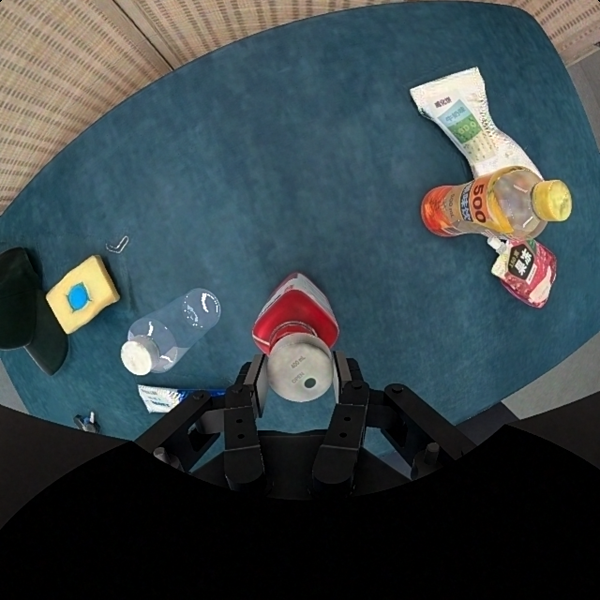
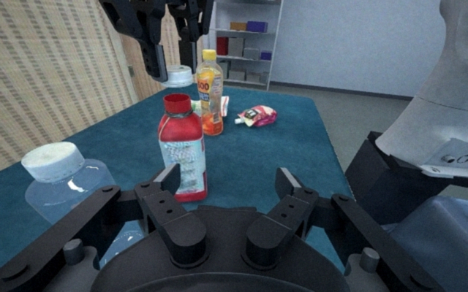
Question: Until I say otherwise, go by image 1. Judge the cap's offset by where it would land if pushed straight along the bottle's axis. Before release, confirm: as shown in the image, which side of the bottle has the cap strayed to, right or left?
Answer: Right
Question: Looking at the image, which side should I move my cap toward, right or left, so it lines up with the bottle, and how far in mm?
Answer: Left, 5.1 mm
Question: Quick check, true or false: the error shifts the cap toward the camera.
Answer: True
